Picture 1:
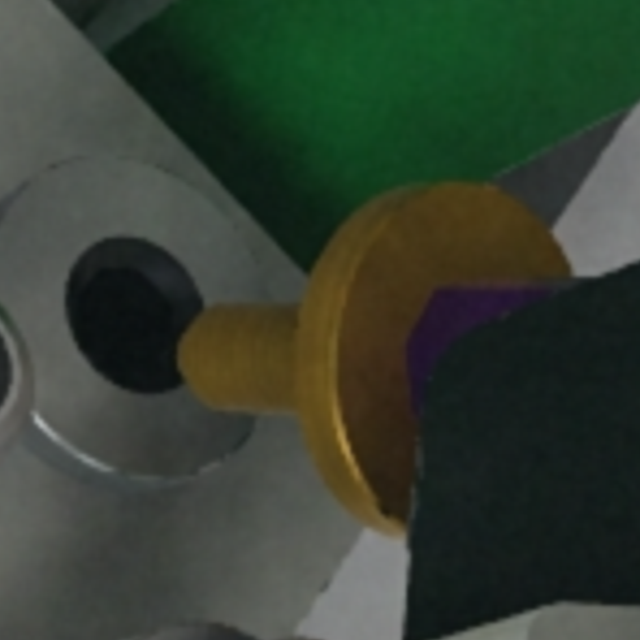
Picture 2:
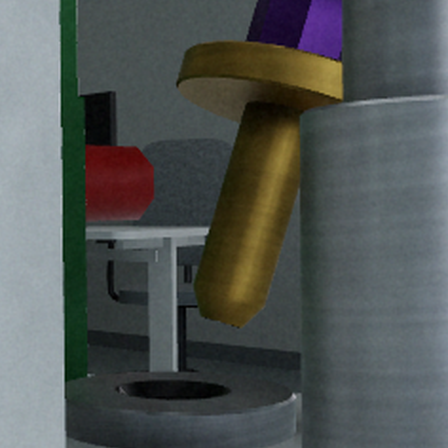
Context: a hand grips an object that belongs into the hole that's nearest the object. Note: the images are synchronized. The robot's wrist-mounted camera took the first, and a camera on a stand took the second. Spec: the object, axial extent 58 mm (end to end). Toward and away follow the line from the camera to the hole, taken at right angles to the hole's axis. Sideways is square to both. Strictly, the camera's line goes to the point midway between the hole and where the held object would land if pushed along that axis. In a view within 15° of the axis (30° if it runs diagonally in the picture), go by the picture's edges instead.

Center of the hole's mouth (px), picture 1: (138, 314)
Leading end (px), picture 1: (201, 355)
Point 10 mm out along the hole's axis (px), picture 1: (209, 275)
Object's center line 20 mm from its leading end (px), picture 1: (386, 362)
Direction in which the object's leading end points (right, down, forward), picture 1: [-0.71, -0.05, 0.70]
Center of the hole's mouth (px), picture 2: (172, 389)
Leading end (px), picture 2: (220, 322)
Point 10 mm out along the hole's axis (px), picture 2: (171, 299)
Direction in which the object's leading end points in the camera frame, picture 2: [-0.28, 0.96, -0.02]
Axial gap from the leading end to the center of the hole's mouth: 7.4 mm
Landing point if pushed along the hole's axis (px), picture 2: (221, 389)
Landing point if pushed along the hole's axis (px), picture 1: (148, 382)
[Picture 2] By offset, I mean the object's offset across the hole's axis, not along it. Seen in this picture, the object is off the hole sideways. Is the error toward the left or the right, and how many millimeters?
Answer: Toward the right, 5.3 mm
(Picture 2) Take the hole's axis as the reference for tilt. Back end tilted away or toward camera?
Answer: away
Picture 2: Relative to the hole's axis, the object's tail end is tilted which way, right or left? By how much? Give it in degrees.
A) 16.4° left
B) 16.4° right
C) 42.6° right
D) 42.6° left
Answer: B
